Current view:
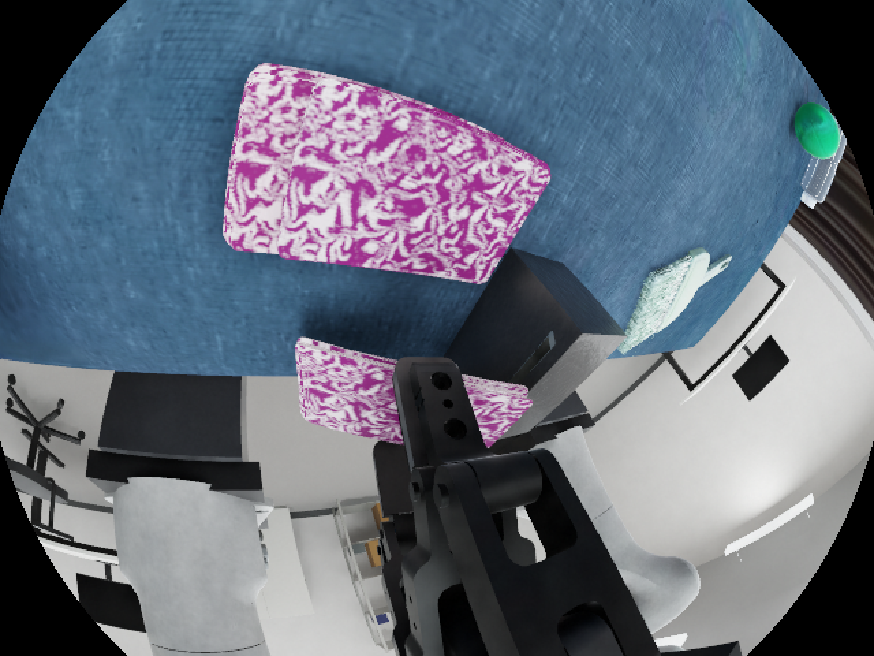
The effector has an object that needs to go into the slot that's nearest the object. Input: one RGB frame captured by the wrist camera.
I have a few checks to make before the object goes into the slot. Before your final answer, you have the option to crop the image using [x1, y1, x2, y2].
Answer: [160, 226, 590, 656]
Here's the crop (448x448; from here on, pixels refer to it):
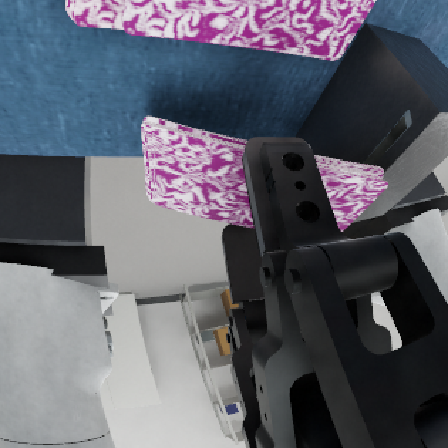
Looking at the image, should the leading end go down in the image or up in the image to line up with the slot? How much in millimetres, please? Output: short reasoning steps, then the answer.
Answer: Leading end at (360, 212), slot at (366, 166)
Gap along the axis ≈ 3.3 mm
Pushed straight in, it lands at (365, 211)
Its miss has a component of 43.6 px down in the image
Scale that way ≈ 2.26 px/mm
Offset = 43.6 / 2.26 = 19.3 mm
Answer: Up, 19.3 mm
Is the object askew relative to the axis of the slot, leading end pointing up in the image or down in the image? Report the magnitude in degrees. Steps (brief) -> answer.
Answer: Leading end at (360, 212)
50 mm back along its center line: (246, 192)
If it were straight, that would be at (255, 232)
The difference has a component of 39.5 px up in the image
At about 2.63 px/mm, that's 39.5 / 2.63 = 15.0 mm
Its rear end leans asin(15.0 / 50) = 17° that way, so its leading end points down in the image
Answer: Down, 17°
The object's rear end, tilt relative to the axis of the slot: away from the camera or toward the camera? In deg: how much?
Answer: Away, 18°
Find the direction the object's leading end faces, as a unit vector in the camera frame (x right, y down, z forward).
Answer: [0.96, 0.23, 0.15]
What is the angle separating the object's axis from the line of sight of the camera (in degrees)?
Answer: 65°
